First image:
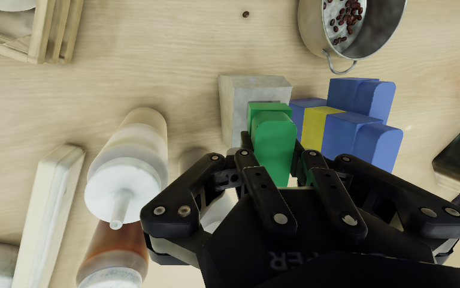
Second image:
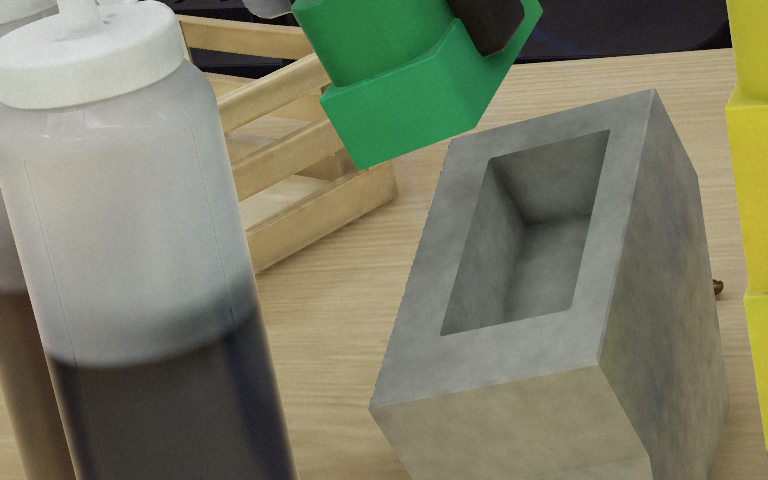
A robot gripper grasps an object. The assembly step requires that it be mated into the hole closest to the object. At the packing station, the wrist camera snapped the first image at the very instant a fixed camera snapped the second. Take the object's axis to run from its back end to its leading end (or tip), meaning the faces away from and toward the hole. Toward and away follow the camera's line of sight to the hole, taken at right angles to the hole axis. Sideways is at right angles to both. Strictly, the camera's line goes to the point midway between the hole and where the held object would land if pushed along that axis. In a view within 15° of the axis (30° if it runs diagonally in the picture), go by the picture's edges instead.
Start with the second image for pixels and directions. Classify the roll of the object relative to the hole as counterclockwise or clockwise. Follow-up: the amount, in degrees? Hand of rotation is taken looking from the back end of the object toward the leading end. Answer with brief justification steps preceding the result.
Across its leading end, its midline runs from (398, 109) to (511, 66)
Matched to the hole, that would run from (398, 108) to (511, 66)
So it's rolled about 0°
=> 0°
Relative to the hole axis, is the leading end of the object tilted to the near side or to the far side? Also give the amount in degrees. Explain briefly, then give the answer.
Leading end at (454, 88)
20 mm back along its center line: (413, 14)
If it were straight, that would be at (417, 20)
The difference has a component of 9.1 px to the far side
At about 2.02 px/mm, that's 9.1 / 2.02 = 4.5 mm
Its back end leans asin(4.5 / 20) = 13° that way, so its leading end points to the near side
=> near side, 13°
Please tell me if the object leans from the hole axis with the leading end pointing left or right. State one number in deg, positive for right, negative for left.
0
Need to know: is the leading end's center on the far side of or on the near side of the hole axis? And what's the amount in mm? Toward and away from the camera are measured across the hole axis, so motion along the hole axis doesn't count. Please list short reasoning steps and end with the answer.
The second image: leading end at (454, 88), hole at (527, 229)
The first image: leading end at (264, 137), hole at (260, 128)
Let g be the gap along the axis, d the offset away from the second image's camera, and s the offset to the right in the second image
s ≈ 0.9 mm
In the second image it looks 37.0 mm out along the axis: 0.83 g + 0.55 d = 37.0
In the first image it looks 8.8 mm out along the axis: 0.6 g - 0.8 d - 0.03 s = 8.8
Solving: g = 34.7 mm, d = 15.0 mm
=> far side, 15.0 mm
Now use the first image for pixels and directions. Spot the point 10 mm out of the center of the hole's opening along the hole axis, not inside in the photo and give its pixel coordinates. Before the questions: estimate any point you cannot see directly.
(262, 133)
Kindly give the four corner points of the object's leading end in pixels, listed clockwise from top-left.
(248, 102), (286, 102), (277, 167), (245, 166)
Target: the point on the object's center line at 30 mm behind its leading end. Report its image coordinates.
(270, 154)
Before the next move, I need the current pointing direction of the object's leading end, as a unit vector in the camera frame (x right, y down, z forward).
[-0.01, -0.45, 0.89]
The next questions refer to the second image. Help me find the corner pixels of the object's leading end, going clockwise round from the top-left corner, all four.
(435, 52), (544, 10), (474, 128), (357, 171)
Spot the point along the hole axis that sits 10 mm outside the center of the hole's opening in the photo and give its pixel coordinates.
(510, 198)
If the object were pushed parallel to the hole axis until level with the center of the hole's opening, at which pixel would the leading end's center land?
(514, 197)
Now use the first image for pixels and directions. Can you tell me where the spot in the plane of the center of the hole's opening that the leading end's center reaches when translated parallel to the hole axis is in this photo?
(256, 117)
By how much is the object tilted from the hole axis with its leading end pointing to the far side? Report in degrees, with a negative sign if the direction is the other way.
+13
